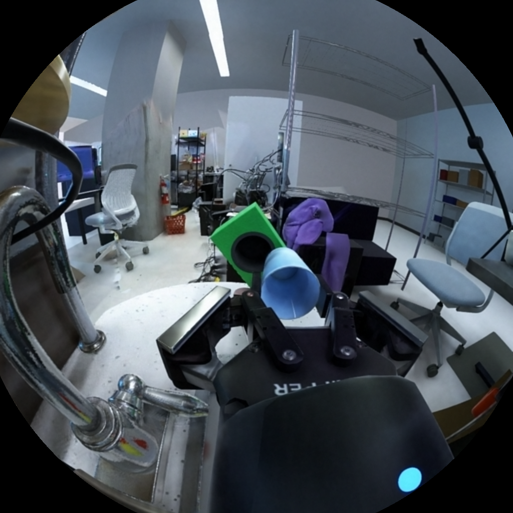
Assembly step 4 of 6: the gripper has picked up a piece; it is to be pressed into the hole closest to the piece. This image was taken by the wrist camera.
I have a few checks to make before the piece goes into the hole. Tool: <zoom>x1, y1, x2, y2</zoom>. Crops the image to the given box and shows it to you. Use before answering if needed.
<zoom>190, 190, 360, 360</zoom>
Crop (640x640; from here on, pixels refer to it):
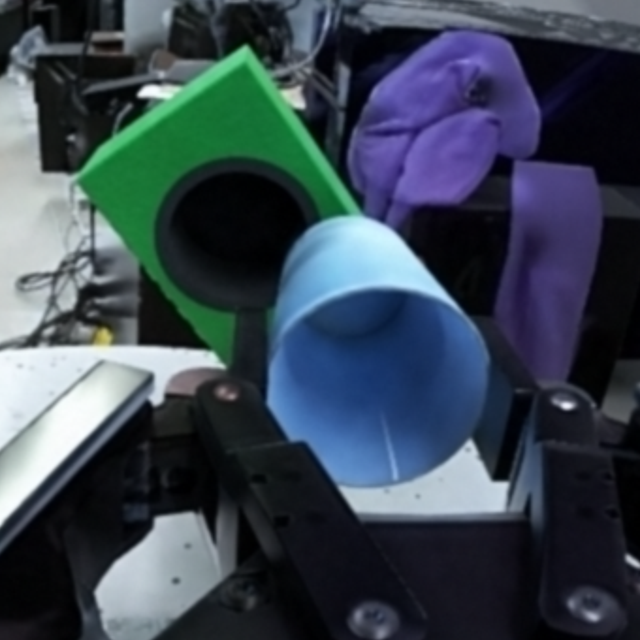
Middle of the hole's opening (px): (238, 238)
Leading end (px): (348, 278)
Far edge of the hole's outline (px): (246, 300)
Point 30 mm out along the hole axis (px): (235, 279)
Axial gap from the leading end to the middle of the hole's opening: 27.1 mm
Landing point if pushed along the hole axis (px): (338, 242)
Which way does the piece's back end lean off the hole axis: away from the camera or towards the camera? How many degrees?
Towards, 4°
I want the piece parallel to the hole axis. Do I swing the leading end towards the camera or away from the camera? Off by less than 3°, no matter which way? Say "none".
Towards
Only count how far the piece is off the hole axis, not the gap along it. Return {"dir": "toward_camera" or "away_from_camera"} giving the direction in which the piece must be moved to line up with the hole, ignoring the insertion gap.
{"dir": "toward_camera"}
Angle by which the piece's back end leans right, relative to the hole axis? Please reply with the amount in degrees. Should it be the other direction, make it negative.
-1
